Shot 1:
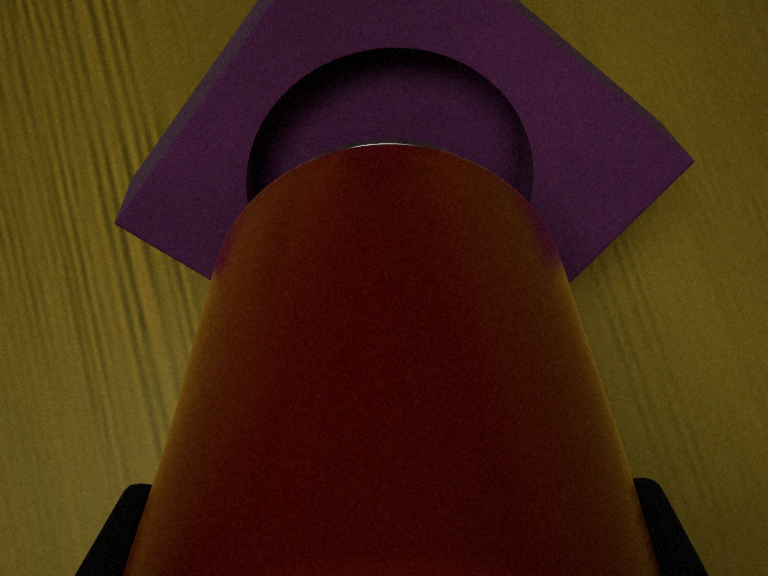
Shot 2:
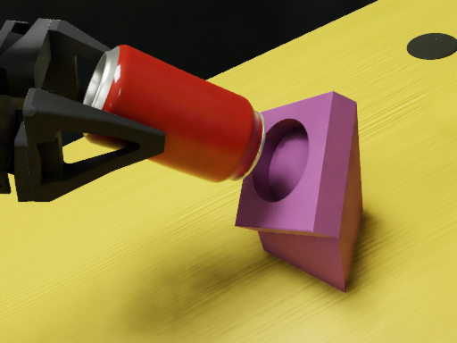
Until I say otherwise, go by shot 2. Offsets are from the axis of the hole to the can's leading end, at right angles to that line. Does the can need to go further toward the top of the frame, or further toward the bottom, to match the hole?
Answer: Further toward the bottom
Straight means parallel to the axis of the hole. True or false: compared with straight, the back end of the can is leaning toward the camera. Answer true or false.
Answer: false
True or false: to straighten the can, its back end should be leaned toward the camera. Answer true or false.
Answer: true
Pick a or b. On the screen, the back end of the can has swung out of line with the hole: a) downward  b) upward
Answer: b
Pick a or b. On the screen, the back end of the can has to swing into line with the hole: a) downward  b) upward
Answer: a
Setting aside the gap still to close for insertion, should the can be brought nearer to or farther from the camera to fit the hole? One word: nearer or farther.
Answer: nearer
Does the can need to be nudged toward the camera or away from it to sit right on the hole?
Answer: Toward it
